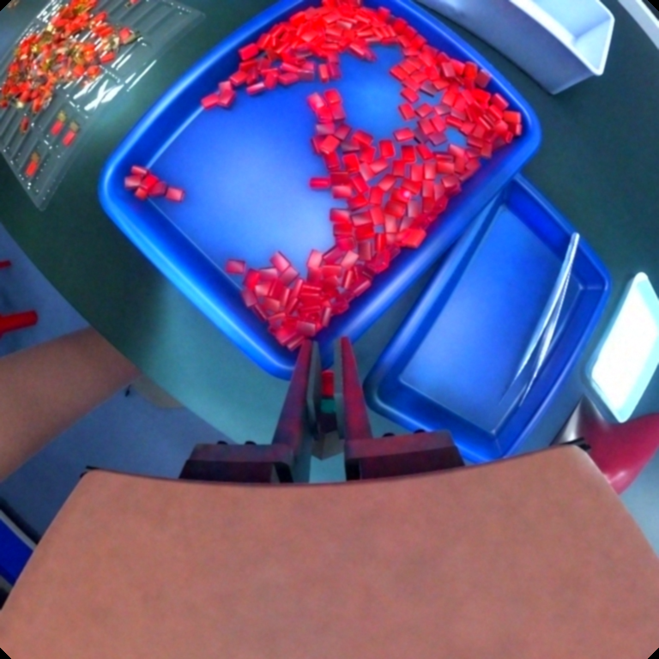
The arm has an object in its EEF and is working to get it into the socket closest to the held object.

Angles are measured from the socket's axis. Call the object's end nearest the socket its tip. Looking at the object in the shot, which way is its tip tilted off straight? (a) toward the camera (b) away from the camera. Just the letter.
a
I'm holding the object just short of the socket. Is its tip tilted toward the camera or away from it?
Toward the camera.
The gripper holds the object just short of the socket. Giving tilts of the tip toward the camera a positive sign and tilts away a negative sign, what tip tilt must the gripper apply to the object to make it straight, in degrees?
-9°
